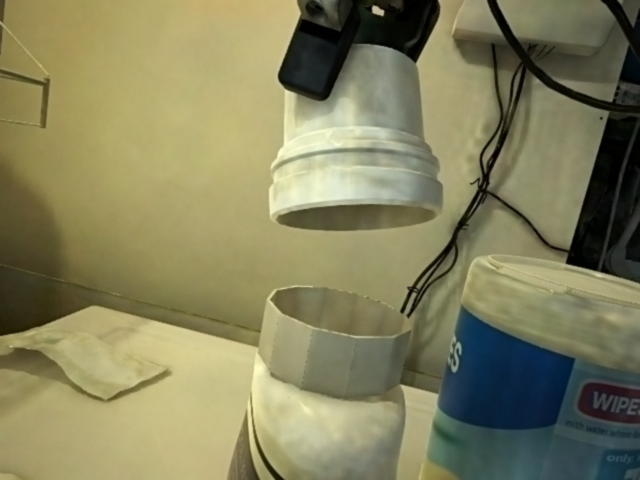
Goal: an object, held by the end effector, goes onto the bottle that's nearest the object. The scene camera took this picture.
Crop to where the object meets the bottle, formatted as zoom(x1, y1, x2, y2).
zoom(160, 0, 540, 380)
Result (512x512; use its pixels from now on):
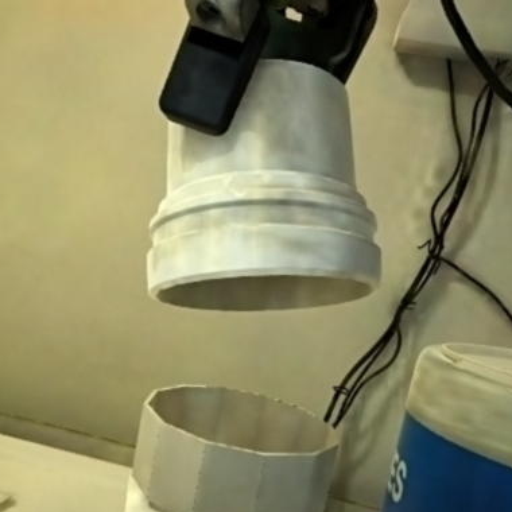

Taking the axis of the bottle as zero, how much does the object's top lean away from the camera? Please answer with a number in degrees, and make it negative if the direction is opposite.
15

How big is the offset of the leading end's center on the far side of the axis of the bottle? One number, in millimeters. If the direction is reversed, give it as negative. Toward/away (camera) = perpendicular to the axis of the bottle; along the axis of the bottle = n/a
-2.5

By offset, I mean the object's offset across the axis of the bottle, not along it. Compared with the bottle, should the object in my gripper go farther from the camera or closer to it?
It should go farther from the camera.

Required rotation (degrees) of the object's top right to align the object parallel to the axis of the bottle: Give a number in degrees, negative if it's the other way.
13

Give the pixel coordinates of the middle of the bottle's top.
(241, 414)

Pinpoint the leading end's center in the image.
(262, 296)

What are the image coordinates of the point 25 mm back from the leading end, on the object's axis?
(260, 219)

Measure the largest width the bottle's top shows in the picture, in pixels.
196 px

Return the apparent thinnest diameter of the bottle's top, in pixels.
60 px

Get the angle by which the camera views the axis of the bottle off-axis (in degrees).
72°

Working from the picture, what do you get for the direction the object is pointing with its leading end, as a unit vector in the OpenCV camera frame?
[0.02, 0.99, -0.12]

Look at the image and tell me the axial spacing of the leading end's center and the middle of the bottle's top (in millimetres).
40.4 mm

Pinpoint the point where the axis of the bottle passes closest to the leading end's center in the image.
(264, 295)

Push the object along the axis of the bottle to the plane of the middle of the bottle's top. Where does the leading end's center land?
(238, 416)
